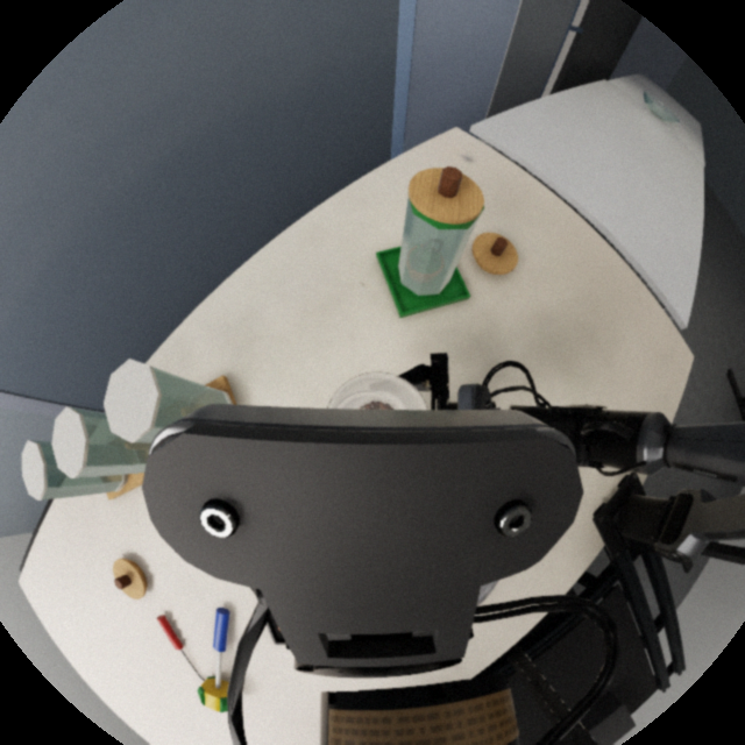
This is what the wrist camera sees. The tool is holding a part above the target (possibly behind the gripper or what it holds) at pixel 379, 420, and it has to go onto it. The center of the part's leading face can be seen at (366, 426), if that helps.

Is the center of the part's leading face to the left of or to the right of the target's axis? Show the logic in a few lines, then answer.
Leading end at (366, 426), target at (379, 420)
Gap along the axis ≈ 11.2 mm
Pushed straight on, it lands at (367, 427)
Its miss has a component of 12.0 px left
Scale that way ≈ 1.47 px/mm
Offset = 12.0 / 1.47 = 8.2 mm
Final answer: Left
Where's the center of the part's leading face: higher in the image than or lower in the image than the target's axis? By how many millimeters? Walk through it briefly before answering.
Leading end at (366, 426), target at (379, 420)
Gap along the axis ≈ 11.2 mm
Pushed straight on, it lands at (367, 427)
Its miss has a component of 6.7 px toward the bottom of the picture
Scale that way ≈ 1.46 px/mm
Offset = 6.7 / 1.46 = 4.6 mm
Final answer: 4.6 mm lower
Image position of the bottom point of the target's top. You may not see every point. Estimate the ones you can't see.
(379, 450)
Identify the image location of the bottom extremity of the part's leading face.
(366, 462)
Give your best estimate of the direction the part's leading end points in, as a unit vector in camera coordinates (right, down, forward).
[-0.06, 0.06, 1.00]
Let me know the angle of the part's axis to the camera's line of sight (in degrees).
7
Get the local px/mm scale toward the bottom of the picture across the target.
1.5
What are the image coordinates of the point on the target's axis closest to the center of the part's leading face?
(379, 419)
